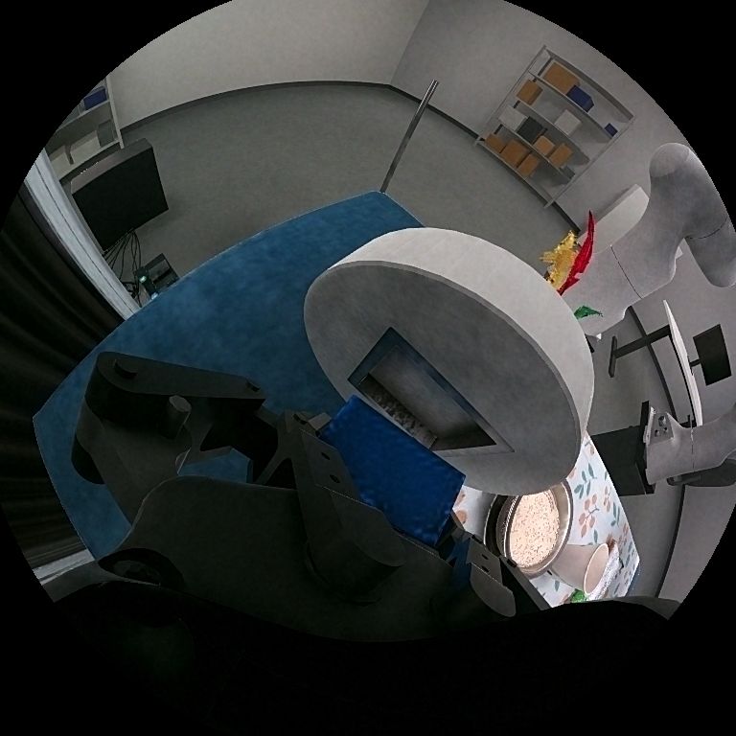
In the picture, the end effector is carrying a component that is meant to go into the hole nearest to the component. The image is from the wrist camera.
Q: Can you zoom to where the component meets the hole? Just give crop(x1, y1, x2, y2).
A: crop(260, 240, 560, 540)
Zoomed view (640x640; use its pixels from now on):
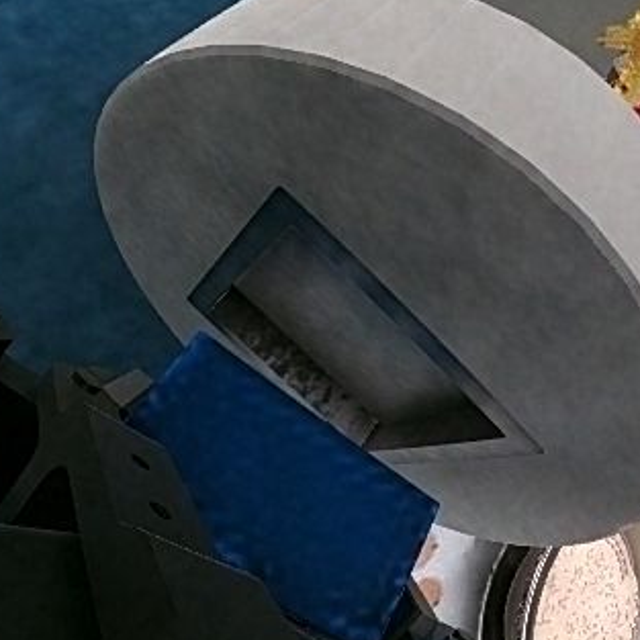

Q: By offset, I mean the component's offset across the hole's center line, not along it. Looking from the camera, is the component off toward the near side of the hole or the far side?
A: Far side

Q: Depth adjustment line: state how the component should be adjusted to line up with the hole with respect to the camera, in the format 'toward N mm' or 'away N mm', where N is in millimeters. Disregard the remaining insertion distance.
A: toward 9.9 mm

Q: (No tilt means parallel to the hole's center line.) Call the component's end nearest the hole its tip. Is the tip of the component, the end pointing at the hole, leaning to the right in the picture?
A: No

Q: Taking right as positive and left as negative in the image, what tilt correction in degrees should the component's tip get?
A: 6°

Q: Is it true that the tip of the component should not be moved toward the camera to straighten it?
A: No

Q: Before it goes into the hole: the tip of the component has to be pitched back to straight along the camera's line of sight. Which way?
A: Toward the lens

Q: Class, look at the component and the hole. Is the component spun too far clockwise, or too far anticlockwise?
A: anticlockwise

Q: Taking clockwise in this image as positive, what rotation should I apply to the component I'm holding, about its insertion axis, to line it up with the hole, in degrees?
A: +6°

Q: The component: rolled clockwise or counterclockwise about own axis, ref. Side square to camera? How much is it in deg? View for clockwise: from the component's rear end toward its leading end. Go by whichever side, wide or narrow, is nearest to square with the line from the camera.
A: clockwise, 12°
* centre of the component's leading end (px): [268, 460]
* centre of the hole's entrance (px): [336, 365]
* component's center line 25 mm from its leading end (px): [215, 542]
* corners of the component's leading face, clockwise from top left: [200, 328], [442, 504], [311, 541], [141, 420]
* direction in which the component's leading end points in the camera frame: [0.51, -0.62, 0.60]
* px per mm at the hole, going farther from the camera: 1.7
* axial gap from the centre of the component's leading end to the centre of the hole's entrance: 27.0 mm
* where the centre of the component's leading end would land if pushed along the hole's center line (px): [330, 380]
